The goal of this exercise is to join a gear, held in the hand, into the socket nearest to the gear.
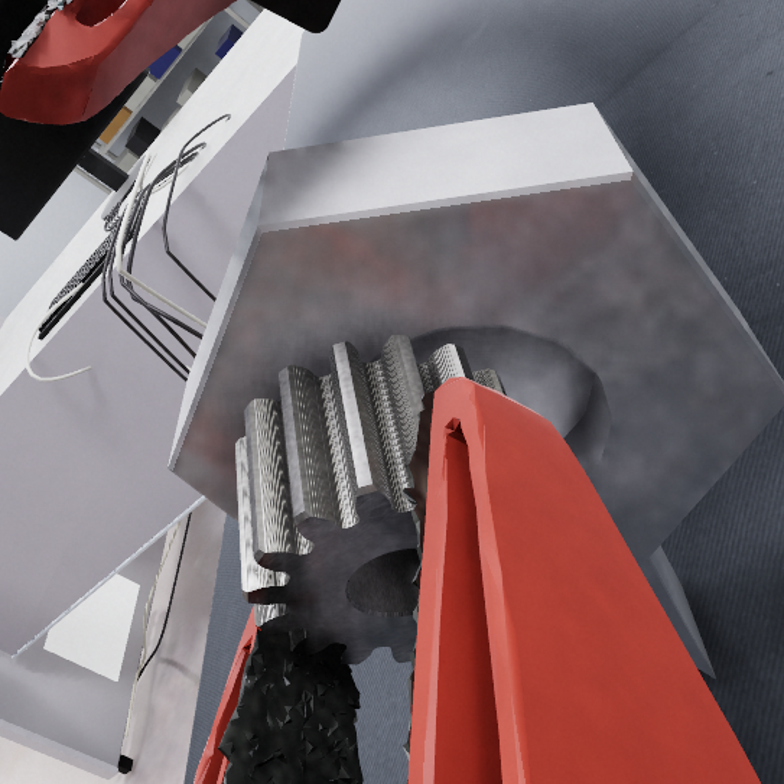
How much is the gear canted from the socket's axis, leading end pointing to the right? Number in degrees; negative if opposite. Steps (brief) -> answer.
Leading end at (374, 435)
20 mm back along its center line: (397, 547)
If it were straight, that would be at (378, 541)
The difference has a component of 17.9 px to the right
At about 7.47 px/mm, that's 17.9 / 7.47 = 2.4 mm
Its rear end leans asin(2.4 / 20) = 7° that way, so its leading end points to the left
So: -7

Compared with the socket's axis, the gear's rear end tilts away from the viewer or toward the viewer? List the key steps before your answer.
If it were straight, the gear would be seen about 44° from end-on
It's seen about 50° from end-on
Its rear end leans 50 - 44 = 6° away from the viewer, so its leading end points toward the viewer
So: away

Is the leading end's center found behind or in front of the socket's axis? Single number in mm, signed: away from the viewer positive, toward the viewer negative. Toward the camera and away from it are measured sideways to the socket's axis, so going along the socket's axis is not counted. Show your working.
Leading end at (374, 435), socket at (468, 436)
Gap along the axis ≈ 4.0 mm
Pushed straight in, it lands at (373, 417)
Its miss has a component of 27.3 px toward the viewer
Scale that way ≈ 4.68 px/mm
Offset = 27.3 / 4.68 = 5.8 mm
So: -5.8
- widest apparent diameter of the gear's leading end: 276 px
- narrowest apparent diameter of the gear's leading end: 182 px
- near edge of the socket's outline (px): (461, 324)
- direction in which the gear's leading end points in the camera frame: [-0.12, -0.63, 0.77]
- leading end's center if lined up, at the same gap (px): (471, 454)
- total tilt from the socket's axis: 9°
